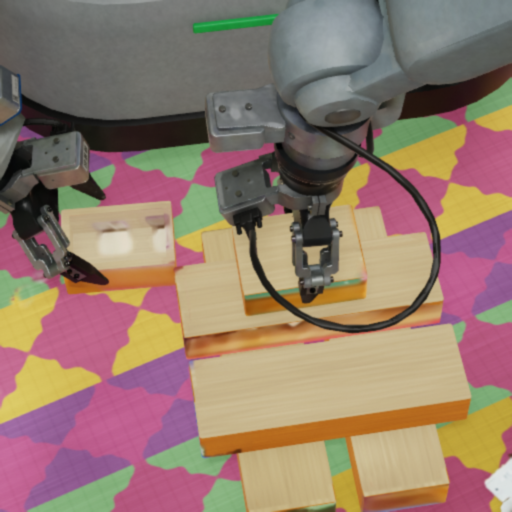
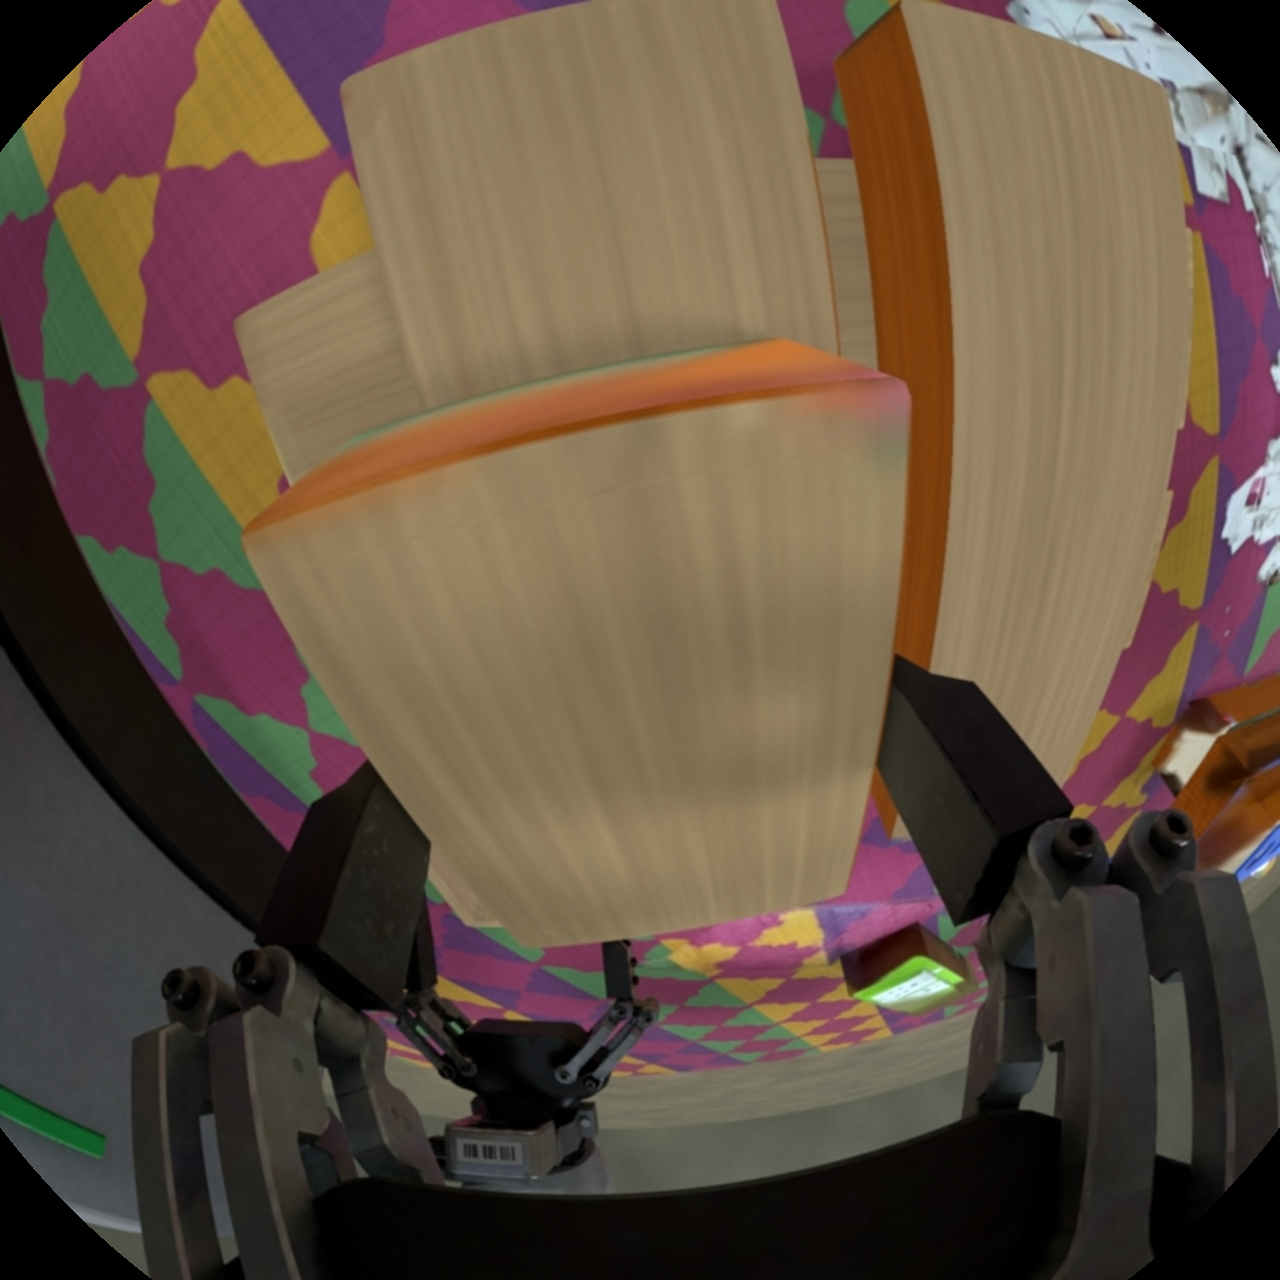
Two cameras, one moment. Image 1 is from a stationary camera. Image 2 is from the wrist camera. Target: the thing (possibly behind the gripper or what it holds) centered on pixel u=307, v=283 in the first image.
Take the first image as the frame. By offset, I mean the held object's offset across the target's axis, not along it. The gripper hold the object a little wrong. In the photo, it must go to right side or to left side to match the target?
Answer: Right side
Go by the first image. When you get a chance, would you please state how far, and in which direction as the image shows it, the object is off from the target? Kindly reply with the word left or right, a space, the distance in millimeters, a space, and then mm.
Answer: left 7.7 mm
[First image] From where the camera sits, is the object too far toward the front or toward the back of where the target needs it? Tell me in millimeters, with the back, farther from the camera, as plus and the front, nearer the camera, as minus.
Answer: +9.7 mm
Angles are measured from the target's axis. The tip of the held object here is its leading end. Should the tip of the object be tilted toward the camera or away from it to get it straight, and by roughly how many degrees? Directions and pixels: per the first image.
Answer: Toward the camera, 3°
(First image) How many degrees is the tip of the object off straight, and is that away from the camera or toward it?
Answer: 3°, away from the camera
